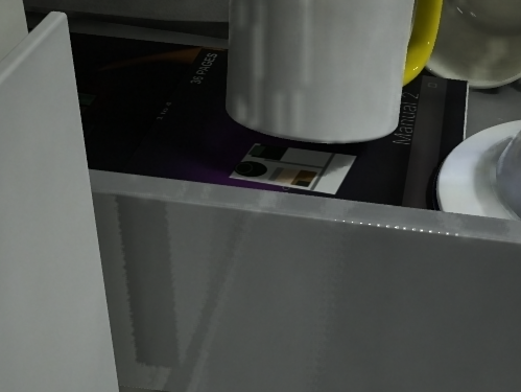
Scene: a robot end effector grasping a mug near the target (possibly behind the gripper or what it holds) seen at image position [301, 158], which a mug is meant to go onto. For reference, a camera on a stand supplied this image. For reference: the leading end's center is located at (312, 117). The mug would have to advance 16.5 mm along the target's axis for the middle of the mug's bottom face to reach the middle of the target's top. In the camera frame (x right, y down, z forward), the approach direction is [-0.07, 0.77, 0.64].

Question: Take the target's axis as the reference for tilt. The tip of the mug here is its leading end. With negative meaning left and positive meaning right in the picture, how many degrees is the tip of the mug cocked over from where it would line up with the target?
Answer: -3°

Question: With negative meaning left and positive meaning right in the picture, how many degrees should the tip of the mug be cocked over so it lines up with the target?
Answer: 3°

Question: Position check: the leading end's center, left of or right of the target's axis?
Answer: Right

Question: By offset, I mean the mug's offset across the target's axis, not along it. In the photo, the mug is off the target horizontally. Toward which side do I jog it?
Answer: The left side

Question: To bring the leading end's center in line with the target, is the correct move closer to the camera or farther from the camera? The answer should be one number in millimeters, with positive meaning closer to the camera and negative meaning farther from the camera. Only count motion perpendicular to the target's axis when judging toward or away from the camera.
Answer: 9.9

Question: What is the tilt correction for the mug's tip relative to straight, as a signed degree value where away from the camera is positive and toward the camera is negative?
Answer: +12°
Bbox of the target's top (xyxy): [55, 48, 469, 326]
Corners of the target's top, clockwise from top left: (201, 48), (469, 80), (453, 326), (55, 272)
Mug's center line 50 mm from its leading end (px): (321, 6)
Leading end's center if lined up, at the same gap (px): (302, 127)
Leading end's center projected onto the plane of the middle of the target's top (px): (311, 148)
